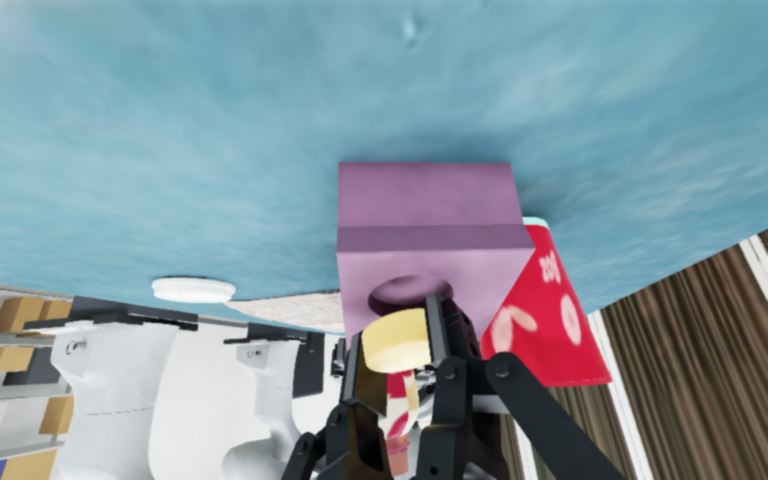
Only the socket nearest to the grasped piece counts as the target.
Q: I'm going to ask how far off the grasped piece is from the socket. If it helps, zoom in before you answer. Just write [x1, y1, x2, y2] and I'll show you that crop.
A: [310, 220, 480, 390]
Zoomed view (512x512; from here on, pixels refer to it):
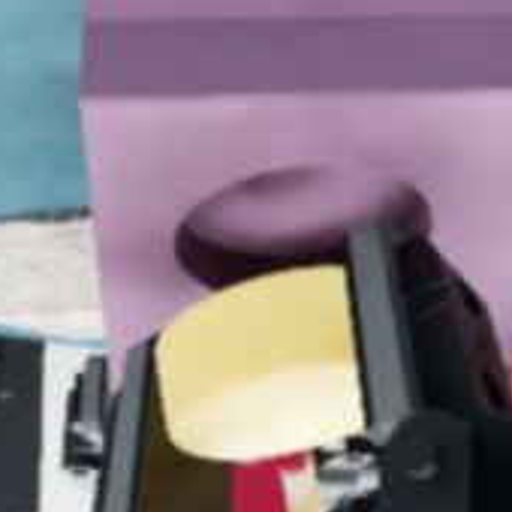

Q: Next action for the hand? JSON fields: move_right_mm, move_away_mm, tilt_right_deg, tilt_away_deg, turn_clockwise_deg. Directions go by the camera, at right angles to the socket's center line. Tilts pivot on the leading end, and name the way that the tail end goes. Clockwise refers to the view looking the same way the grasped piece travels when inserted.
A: {"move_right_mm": 6.9, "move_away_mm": -2.4, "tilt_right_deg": -8, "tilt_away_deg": -4, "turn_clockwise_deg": 0}

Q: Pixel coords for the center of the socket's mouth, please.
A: (303, 239)

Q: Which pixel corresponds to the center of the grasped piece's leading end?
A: (271, 317)

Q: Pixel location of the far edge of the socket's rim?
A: (309, 301)

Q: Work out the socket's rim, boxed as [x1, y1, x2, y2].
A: [173, 165, 432, 301]

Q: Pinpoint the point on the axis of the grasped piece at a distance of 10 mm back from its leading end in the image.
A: (286, 376)

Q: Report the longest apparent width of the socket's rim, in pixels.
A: 262

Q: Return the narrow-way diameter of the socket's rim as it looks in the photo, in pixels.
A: 134

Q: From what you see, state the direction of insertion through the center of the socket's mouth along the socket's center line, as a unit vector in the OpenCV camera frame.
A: [-0.07, -0.74, 0.67]

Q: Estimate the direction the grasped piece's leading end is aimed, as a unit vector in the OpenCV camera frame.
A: [-0.20, -0.76, 0.62]

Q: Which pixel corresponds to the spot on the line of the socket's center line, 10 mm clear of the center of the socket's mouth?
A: (310, 292)

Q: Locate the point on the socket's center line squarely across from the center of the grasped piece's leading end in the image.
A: (312, 306)

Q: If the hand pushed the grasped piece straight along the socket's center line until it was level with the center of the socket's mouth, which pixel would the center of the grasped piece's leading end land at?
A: (264, 251)

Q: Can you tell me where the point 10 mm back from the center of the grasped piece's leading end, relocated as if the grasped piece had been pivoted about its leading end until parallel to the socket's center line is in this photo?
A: (278, 376)
